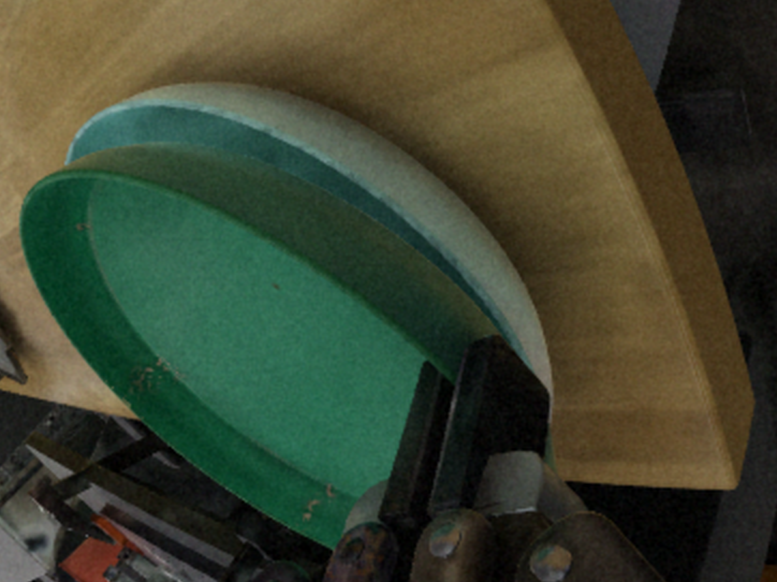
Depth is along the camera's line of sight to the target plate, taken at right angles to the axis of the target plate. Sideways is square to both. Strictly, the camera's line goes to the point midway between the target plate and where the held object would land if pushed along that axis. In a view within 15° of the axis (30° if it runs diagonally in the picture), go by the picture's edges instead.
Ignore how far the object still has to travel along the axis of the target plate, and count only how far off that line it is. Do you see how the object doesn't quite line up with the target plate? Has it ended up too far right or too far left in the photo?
It's ended up too far right.
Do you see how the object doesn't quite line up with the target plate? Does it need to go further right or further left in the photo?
It needs to go further left.
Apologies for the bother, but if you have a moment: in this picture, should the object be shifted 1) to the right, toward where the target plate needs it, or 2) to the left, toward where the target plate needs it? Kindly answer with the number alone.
2
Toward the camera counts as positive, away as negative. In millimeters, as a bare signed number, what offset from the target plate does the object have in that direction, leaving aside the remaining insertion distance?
8
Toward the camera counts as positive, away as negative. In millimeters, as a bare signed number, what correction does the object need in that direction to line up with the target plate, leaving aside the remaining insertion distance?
-8
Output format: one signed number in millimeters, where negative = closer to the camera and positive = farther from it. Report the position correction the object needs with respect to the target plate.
8
